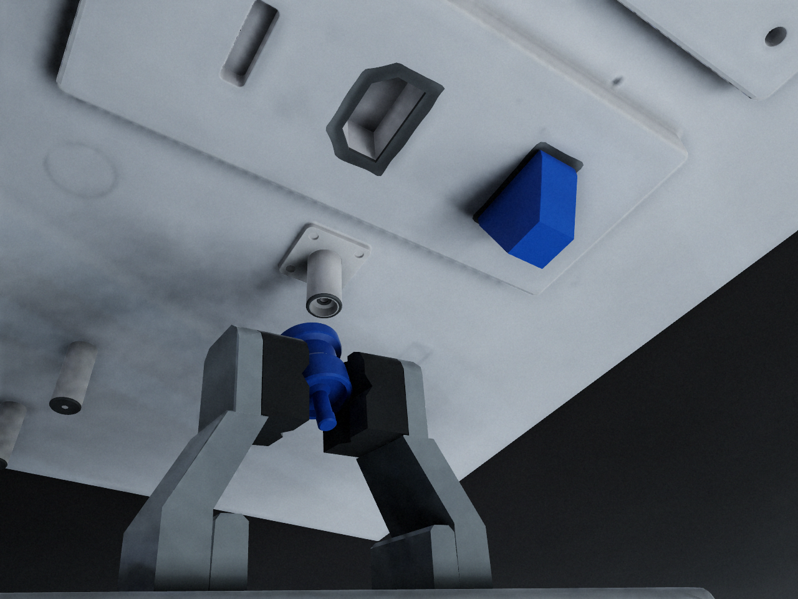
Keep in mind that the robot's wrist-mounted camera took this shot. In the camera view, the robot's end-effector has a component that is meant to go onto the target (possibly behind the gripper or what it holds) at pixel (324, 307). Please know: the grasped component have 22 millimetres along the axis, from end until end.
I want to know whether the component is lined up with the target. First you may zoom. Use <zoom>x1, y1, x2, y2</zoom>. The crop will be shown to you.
<zoom>190, 270, 420, 500</zoom>
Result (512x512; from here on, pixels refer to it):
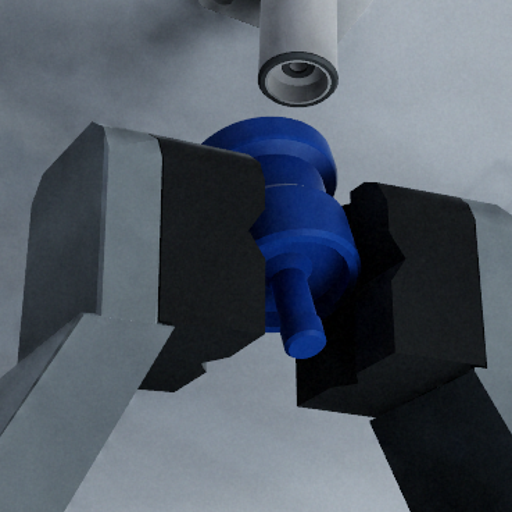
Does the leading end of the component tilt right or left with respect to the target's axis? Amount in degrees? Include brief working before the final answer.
Leading end at (257, 169)
20 mm back along its center line: (300, 328)
If it were straight, that would be at (251, 349)
The difference has a component of 48.7 px right
At about 11.58 px/mm, that's 48.7 / 11.58 = 4.2 mm
Its rear end leans asin(4.2 / 20) = 12° that way, so its leading end points left
Final answer: Left, 12°
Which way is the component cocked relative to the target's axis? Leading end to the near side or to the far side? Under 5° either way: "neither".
Far side
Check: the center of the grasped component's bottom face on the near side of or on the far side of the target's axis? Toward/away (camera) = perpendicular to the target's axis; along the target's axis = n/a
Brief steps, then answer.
Leading end at (257, 169), target at (298, 83)
Gap along the axis ≈ 14.0 mm
Pushed straight on, it lands at (260, 63)
Its miss has a component of 19.1 px to the near side
Scale that way ≈ 6.55 px/mm
Offset = 19.1 / 6.55 = 2.9 mm
Final answer: Near side
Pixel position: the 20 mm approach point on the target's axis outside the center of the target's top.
(296, 239)
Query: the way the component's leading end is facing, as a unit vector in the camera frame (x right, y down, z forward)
[-0.29, -0.64, 0.72]
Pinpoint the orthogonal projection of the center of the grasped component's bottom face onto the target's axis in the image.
(297, 189)
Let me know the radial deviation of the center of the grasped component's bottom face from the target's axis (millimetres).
4.8 mm
